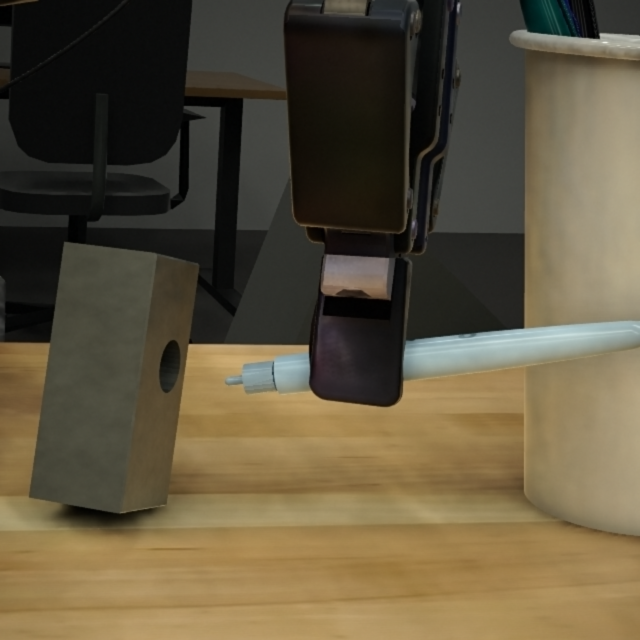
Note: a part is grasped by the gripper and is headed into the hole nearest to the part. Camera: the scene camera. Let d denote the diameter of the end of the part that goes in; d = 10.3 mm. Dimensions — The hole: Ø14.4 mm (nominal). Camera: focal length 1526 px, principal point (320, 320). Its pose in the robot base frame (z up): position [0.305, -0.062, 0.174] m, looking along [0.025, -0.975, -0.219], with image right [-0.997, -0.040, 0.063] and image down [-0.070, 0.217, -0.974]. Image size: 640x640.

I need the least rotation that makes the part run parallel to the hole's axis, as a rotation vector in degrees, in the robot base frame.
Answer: [-3, -12, -7]
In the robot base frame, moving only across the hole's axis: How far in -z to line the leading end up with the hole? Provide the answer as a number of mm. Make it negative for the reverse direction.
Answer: -1.9
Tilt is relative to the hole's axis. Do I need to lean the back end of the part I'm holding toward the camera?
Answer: Yes.
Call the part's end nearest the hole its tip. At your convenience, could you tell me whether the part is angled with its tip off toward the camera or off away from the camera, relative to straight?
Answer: Toward
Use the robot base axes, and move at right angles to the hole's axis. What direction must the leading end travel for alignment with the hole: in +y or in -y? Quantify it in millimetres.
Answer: -y, 0.4 mm
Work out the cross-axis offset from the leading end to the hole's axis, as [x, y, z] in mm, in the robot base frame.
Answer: [-0.1, -0.4, 1.9]
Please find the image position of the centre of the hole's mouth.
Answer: (170, 366)
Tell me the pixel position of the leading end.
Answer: (224, 381)
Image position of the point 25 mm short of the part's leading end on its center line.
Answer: (316, 371)
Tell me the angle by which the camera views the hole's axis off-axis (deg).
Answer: 68 degrees
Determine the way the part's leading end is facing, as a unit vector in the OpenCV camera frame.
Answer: [-0.97, 0.12, 0.20]
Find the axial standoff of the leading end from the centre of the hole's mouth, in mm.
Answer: 16.1 mm
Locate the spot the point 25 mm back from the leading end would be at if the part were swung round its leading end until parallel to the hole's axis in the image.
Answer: (314, 395)
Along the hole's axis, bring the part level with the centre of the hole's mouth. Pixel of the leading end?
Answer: (169, 373)
